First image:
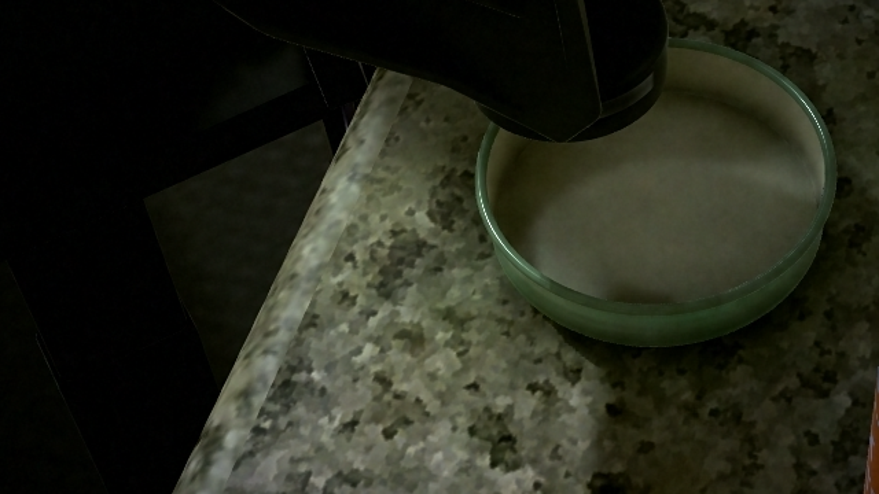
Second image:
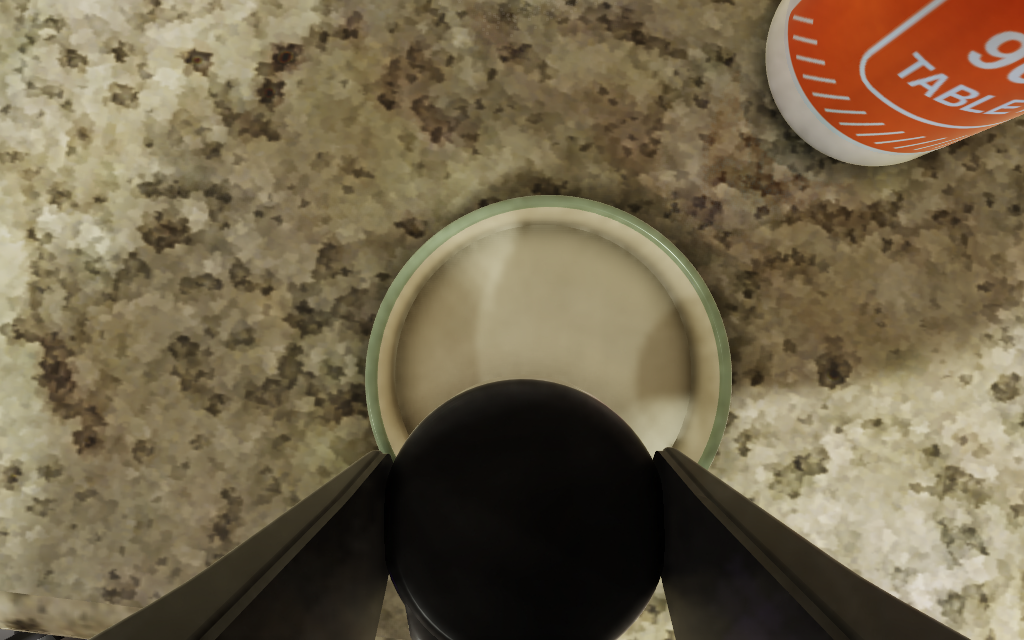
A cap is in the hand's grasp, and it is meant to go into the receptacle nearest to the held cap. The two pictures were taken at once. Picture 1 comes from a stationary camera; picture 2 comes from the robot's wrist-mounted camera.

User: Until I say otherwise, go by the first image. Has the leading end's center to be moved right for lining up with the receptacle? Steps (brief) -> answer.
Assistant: Leading end at (566, 72), receptacle at (653, 165)
Gap along the axis ≈ 19.6 mm
Pushed straight in, it lands at (572, 136)
Its miss has a component of 79.1 px left
Scale that way ≈ 4.85 px/mm
Offset = 79.1 / 4.85 = 16.3 mm
So: Yes
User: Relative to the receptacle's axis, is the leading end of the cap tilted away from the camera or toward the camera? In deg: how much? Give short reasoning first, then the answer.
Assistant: Leading end at (566, 72)
10 mm back along its center line: (564, 36)
If it were straight, that would be at (563, 38)
The difference has a component of 2.3 px away from the camera
At about 3.66 px/mm, that's 2.3 / 3.66 = 0.6 mm
Its back end leans asin(0.6 / 10) = 3° that way, so its leading end points toward the camera
So: Toward, 3°
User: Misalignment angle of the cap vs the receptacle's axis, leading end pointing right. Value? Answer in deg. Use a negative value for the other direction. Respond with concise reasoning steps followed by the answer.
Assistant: Leading end at (566, 72)
10 mm back along its center line: (564, 36)
If it were straight, that would be at (563, 38)
The difference has a component of 1.1 px right
At about 5.08 px/mm, that's 1.1 / 5.08 = 0.2 mm
Its back end leans asin(0.2 / 10) = 1° that way, so its leading end points left
So: -1
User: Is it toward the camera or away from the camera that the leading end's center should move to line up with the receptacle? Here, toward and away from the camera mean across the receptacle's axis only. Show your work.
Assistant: Leading end at (566, 72), receptacle at (653, 165)
Gap along the axis ≈ 19.6 mm
Pushed straight in, it lands at (572, 136)
Its miss has a component of 34.6 px away from the camera
Scale that way ≈ 3.67 px/mm
Offset = 34.6 / 3.67 = 9.4 mm
So: Toward
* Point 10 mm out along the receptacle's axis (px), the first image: (652, 134)
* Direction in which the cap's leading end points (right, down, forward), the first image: [0.09, 0.66, 0.75]
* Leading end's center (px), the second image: (524, 498)
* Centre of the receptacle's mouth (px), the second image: (550, 378)
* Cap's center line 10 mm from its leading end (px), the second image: (523, 518)
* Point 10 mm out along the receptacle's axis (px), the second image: (555, 382)
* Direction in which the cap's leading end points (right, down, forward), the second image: [0.04, 0.03, 1.00]
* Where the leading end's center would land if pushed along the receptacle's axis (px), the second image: (519, 468)
